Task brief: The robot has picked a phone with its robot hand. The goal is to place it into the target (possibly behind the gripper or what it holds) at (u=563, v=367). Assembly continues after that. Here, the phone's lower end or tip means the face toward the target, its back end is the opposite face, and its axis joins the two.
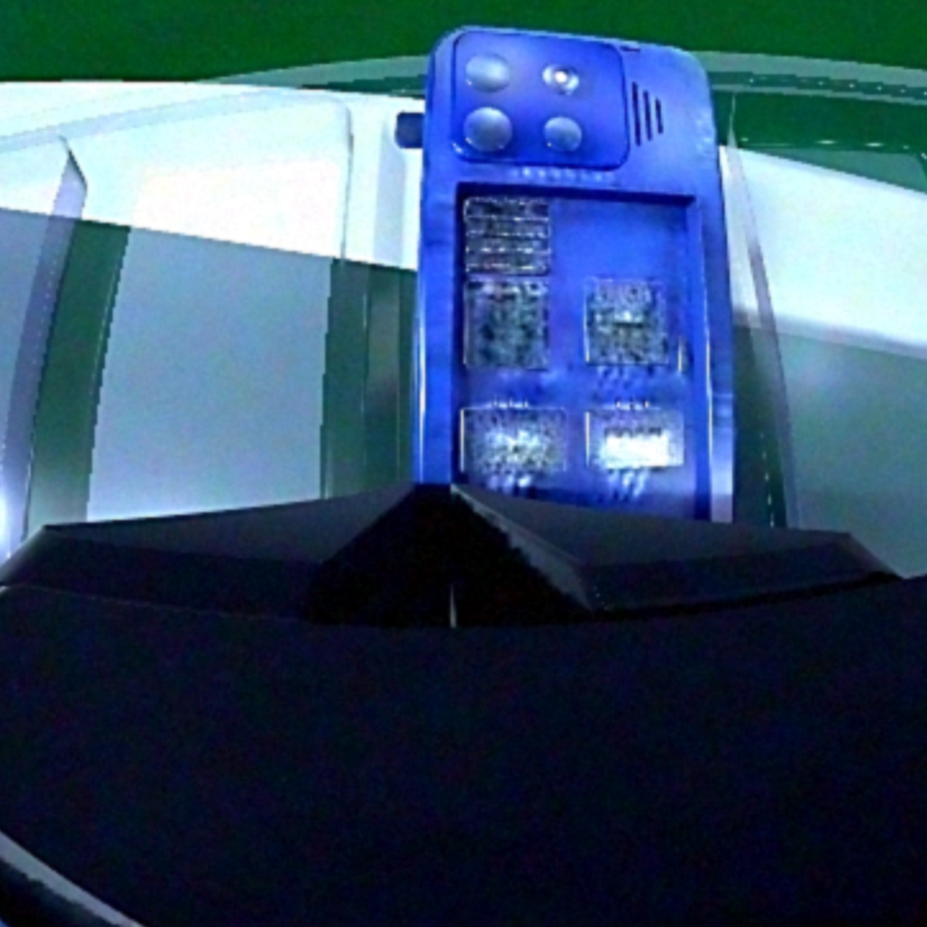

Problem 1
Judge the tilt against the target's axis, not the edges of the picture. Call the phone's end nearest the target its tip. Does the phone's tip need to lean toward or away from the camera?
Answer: It needs to lean toward the camera.
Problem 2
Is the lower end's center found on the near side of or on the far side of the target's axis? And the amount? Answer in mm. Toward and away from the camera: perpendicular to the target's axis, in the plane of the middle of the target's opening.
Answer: near side, 8.7 mm
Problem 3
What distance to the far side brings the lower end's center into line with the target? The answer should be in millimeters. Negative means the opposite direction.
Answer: 8.7
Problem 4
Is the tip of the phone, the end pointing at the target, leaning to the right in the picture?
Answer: No
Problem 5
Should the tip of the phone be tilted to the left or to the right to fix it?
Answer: The tip should be tilted to the right.
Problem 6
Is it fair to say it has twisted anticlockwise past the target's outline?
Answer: No
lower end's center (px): (552,383)
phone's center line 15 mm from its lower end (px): (571,377)
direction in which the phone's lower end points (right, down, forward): [-0.12, 0.16, 0.98]
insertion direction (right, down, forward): [0.03, 0.37, 0.93]
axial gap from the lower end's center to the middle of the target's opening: 16.6 mm
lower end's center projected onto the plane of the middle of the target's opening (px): (548,406)
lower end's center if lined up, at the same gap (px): (568,340)
